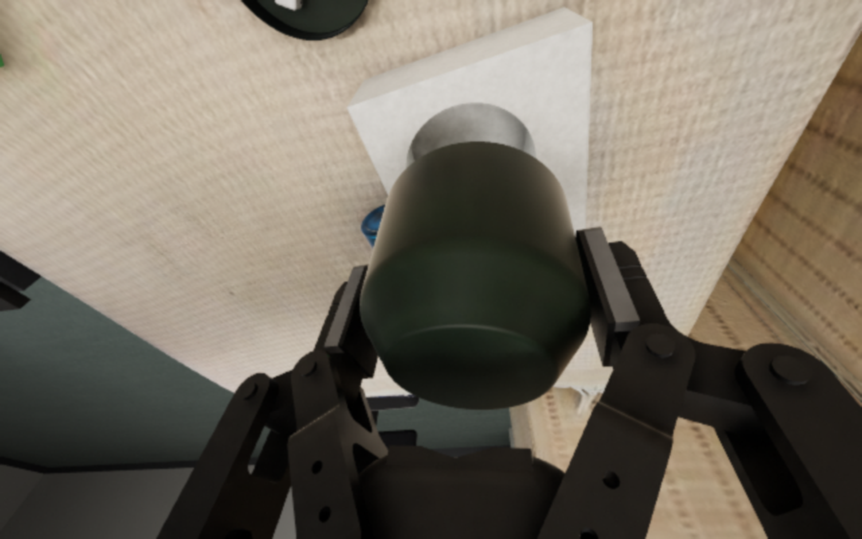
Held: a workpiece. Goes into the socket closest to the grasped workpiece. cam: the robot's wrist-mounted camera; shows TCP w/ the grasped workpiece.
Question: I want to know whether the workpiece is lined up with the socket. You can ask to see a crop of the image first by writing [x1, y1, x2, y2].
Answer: [250, 0, 720, 470]
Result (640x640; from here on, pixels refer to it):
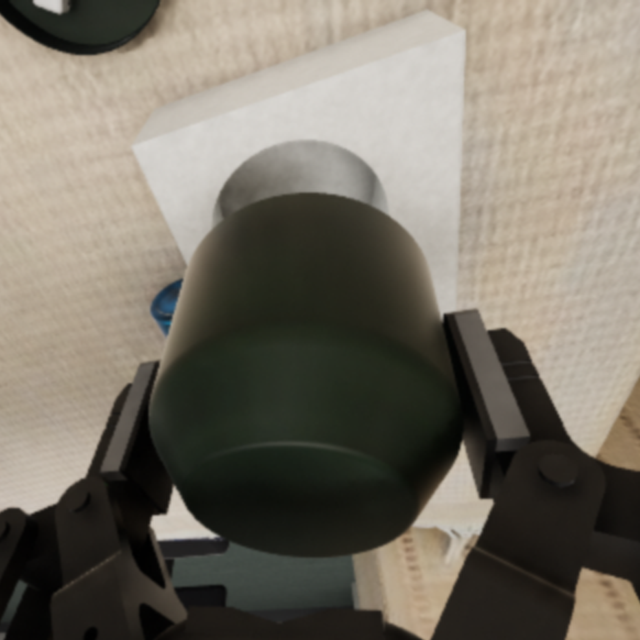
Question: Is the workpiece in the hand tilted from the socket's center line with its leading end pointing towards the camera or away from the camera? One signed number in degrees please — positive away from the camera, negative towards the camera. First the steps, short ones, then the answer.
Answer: If it were straight, the workpiece would be seen about 39° from end-on
It's seen about 38° from end-on
Its back end leans 39 - 38 = 1° towards the camera, so its leading end points away from the camera
So: 1
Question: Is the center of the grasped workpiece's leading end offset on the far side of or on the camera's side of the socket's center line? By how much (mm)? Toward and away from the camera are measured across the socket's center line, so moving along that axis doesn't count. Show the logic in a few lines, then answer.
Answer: Leading end at (302, 313), socket at (298, 233)
Gap along the axis ≈ 70.2 mm
Pushed straight in, it lands at (294, 210)
Its miss has a component of 23.7 px towards the camera
Scale that way ≈ 2.14 px/mm
Offset = 23.7 / 2.14 = 11.1 mm
So: Camera's side, 11.1 mm
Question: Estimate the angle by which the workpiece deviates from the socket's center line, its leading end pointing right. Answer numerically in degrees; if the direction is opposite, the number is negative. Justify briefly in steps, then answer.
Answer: Leading end at (302, 313)
50 mm back along its center line: (297, 445)
If it were straight, that would be at (313, 448)
The difference has a component of 15.1 px left
At about 4.35 px/mm, that's 15.1 / 4.35 = 3.5 mm
Its back end leans asin(3.5 / 50) = 4° that way, so its leading end points right
So: 4
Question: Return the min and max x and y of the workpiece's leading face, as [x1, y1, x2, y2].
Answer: [182, 192, 432, 394]
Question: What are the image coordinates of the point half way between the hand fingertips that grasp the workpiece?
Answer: (299, 357)
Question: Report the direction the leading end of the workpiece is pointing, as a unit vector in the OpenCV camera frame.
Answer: [0.11, -0.70, 0.70]
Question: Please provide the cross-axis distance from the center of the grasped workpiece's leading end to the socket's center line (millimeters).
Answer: 11.1 mm
